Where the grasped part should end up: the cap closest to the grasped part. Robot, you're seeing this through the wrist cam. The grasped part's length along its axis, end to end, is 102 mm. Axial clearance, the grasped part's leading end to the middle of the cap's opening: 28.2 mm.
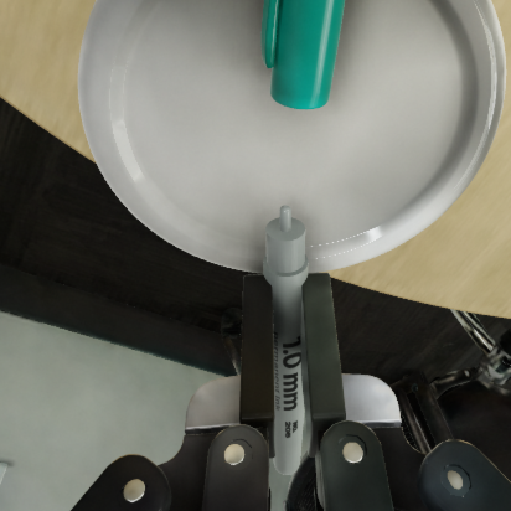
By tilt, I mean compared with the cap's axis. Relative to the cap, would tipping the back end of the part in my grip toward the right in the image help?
No
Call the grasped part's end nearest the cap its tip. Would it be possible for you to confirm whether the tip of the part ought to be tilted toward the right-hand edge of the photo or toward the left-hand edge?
It ought to be tilted toward the right-hand edge.
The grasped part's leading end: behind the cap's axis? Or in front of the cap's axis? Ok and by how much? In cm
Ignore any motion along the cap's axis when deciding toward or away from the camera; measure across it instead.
0.00 cm
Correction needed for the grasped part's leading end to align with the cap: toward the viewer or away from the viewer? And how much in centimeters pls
0.00 cm
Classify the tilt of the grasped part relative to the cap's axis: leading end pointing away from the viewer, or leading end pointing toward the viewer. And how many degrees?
0.4° away
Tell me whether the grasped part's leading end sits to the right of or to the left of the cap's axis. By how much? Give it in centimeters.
0.02 cm left
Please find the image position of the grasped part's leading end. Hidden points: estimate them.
(285, 205)
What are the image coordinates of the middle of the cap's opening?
(299, 96)
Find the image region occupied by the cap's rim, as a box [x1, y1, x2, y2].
[273, 86, 325, 108]
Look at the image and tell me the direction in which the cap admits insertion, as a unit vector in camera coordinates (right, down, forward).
[0.09, -0.86, -0.51]
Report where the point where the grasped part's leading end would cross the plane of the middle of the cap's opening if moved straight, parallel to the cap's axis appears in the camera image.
(298, 96)
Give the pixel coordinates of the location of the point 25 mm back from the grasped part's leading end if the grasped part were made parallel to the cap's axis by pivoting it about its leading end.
(275, 285)
